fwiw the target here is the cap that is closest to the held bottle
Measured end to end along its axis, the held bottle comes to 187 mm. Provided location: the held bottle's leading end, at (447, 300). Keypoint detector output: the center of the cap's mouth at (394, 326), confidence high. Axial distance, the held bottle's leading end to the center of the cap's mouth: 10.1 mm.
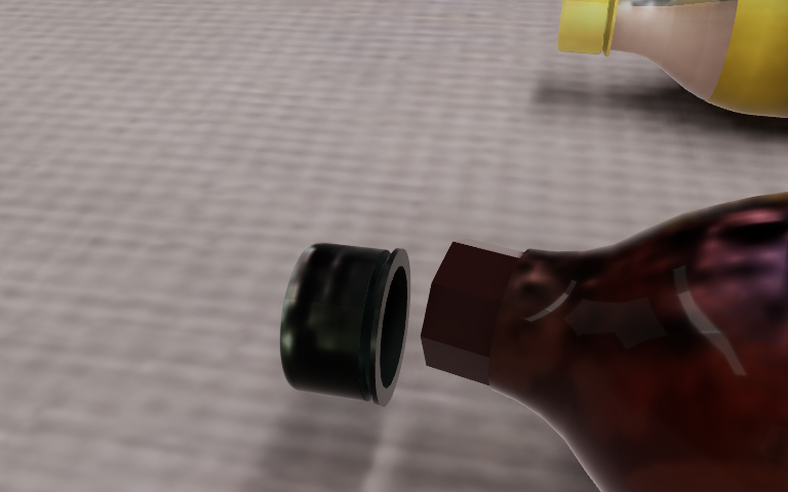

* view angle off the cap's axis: 79°
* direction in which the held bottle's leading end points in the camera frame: [-0.90, -0.23, 0.37]
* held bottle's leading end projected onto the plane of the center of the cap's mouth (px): (391, 294)
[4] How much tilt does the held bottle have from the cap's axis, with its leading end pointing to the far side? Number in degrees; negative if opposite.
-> 10
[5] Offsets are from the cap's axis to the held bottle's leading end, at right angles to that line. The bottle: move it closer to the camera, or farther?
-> Farther
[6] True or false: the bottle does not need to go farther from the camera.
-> False
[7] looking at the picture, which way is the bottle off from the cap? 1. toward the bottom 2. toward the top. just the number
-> 2
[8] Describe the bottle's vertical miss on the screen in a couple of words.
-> Too far up
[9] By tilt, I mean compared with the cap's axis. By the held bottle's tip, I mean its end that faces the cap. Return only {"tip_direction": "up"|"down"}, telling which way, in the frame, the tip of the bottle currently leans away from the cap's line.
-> {"tip_direction": "up"}
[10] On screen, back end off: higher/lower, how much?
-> Lower, 8°
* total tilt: 13°
